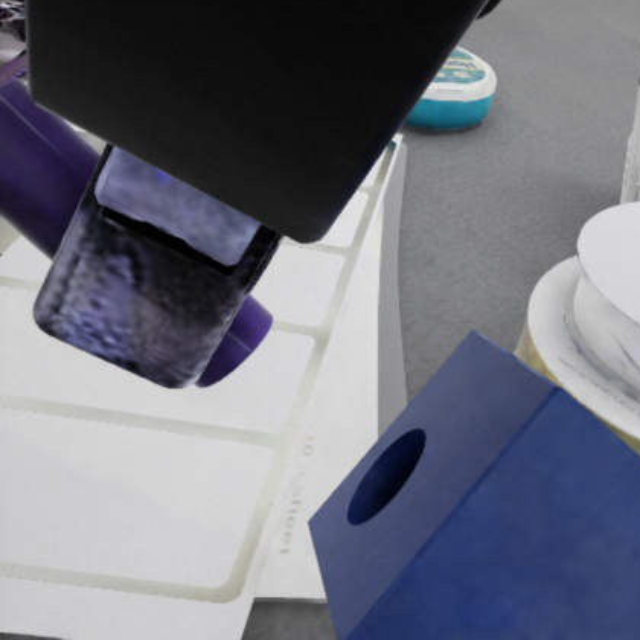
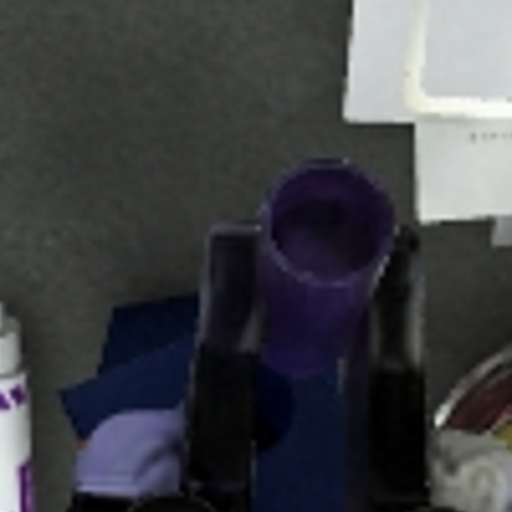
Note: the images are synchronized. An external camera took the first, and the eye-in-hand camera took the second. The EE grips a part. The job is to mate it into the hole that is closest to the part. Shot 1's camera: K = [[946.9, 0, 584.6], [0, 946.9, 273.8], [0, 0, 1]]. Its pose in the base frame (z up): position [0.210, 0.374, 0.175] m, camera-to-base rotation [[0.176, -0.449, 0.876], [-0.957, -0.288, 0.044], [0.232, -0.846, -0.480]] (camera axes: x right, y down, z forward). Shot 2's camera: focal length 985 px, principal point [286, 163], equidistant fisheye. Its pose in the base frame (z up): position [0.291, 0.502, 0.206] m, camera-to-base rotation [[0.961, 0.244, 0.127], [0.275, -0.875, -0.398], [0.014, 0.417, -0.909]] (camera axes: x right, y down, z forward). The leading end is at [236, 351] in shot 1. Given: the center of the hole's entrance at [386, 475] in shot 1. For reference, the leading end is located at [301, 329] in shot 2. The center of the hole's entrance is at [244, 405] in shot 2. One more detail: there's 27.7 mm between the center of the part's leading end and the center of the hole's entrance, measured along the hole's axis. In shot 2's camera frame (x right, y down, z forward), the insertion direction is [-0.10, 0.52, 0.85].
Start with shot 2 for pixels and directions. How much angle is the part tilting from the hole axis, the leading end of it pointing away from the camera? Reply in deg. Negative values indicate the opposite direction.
8.4
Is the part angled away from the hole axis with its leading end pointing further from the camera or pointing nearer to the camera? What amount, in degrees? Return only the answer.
8.4° further
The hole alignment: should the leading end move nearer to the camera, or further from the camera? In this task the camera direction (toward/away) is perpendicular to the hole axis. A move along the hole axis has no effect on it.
nearer
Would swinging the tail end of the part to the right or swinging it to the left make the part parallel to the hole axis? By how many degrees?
1.3° right
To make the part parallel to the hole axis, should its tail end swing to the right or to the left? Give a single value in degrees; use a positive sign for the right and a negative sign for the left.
1.3
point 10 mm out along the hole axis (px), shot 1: [334, 436]
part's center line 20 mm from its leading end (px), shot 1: [128, 254]
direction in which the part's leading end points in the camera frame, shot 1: [0.57, 0.69, 0.43]
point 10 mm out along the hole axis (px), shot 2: [248, 387]
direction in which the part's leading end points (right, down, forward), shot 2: [-0.05, 0.40, 0.91]
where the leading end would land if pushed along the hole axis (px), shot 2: [282, 389]
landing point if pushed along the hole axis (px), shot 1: [379, 460]
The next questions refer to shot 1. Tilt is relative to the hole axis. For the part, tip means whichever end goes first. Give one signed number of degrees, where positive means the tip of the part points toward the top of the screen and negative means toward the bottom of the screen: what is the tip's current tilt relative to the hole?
-4.4
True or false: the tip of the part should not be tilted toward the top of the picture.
False
